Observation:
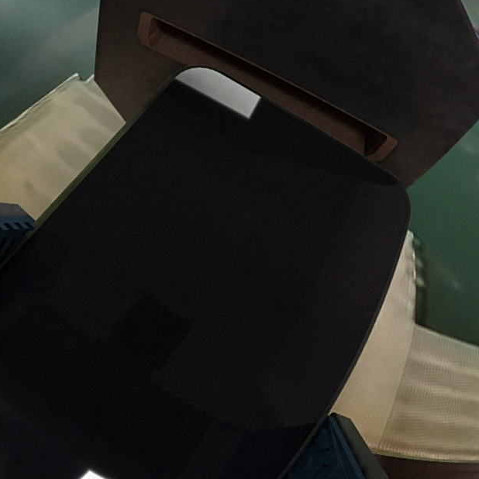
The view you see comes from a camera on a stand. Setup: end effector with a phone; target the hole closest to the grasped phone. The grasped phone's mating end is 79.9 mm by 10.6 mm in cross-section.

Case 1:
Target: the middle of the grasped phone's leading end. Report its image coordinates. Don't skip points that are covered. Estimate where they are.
(304, 129)
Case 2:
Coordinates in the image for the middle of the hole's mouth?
(265, 88)
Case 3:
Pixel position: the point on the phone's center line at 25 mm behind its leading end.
(267, 199)
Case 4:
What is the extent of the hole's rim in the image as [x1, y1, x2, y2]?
[146, 16, 389, 159]
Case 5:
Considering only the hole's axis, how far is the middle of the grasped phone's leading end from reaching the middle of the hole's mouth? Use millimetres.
6 mm
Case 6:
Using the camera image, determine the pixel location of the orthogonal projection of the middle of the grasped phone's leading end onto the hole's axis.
(260, 100)
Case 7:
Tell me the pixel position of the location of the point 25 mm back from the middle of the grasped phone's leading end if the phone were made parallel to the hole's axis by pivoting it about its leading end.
(283, 196)
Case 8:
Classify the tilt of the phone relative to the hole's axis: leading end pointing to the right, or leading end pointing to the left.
Right
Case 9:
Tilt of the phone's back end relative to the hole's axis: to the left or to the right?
Left
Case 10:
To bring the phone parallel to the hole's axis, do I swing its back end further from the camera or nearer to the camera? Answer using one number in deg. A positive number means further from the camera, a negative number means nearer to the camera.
-10.0
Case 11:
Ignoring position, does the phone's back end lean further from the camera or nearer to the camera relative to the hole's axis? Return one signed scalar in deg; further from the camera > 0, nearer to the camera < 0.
10.0
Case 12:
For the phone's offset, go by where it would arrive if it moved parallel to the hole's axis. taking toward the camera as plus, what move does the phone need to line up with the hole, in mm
+5 mm
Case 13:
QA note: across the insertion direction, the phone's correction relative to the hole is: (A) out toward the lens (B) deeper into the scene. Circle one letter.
A
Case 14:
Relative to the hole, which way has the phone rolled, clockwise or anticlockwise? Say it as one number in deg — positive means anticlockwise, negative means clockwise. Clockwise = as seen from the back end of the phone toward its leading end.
0.8
